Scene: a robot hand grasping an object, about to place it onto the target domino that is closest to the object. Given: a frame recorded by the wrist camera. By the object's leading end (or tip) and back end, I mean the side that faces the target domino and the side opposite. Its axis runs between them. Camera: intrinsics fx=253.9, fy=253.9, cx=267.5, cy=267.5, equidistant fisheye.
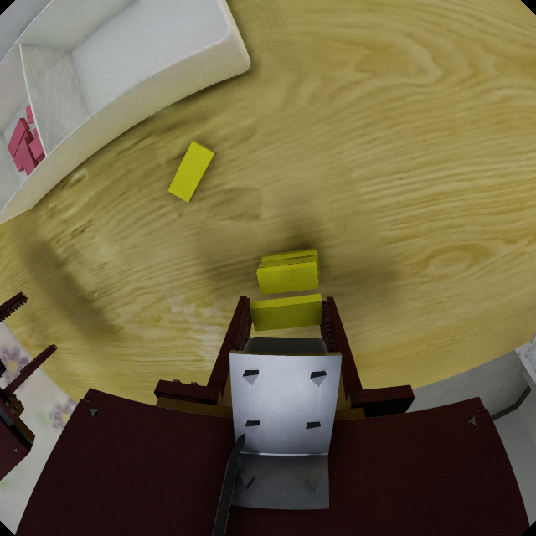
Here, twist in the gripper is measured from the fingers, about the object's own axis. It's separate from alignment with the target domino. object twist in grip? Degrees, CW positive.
-10°

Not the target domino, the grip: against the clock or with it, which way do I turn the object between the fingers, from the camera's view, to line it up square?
with
